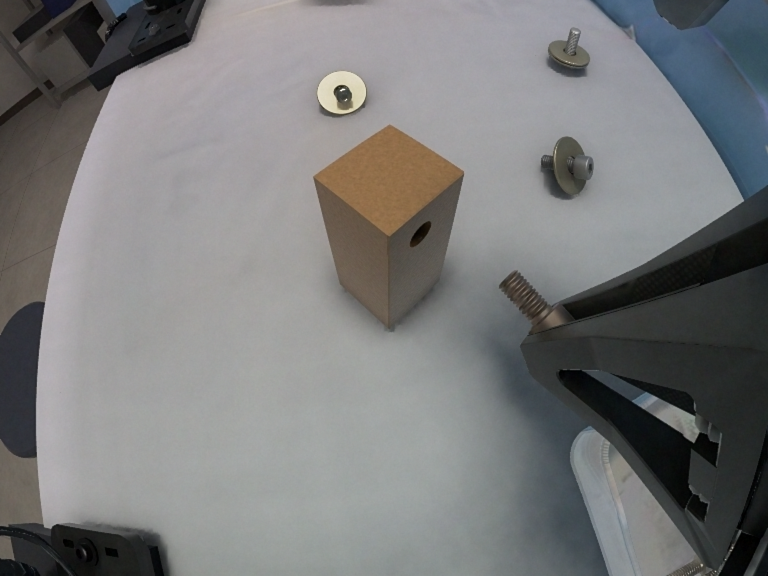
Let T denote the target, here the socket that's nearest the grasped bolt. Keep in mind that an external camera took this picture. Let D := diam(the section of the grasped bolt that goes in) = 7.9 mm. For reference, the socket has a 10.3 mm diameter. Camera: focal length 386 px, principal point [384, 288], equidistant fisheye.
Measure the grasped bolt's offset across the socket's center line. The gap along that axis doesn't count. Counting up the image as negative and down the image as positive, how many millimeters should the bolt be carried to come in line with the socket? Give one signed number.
+6.0 mm
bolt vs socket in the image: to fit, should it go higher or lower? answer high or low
low
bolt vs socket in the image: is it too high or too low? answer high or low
high
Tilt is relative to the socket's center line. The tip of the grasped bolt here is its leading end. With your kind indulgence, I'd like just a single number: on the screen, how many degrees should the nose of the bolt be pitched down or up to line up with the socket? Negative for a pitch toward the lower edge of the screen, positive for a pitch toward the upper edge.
-7°
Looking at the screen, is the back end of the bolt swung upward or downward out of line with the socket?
downward
